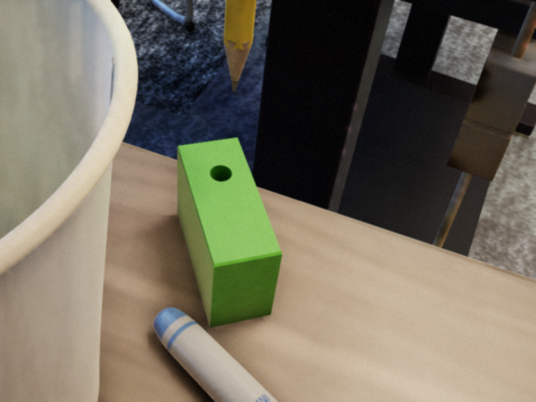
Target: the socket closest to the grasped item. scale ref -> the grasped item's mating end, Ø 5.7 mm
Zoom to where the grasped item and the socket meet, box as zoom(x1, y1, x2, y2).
zoom(70, 0, 340, 270)
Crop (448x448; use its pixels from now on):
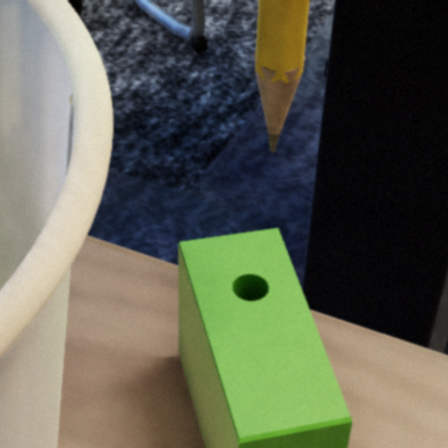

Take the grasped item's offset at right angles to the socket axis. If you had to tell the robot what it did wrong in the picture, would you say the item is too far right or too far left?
I'd say it's too far right.

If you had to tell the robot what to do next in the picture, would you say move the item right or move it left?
I'd say move it left.
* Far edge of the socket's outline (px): x=251, y=274
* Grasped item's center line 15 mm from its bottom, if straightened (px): x=278, y=72
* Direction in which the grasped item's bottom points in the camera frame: [-0.10, 0.66, 0.74]
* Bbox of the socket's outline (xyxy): [232, 274, 268, 301]

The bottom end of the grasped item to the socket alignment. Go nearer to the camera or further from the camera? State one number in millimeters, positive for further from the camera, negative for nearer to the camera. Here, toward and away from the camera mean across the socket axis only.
-5.0

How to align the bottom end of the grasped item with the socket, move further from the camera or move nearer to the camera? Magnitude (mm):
5.0 mm nearer
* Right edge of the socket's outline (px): x=269, y=288
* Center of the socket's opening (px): x=250, y=287
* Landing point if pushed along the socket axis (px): x=263, y=267
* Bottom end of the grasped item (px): x=272, y=151
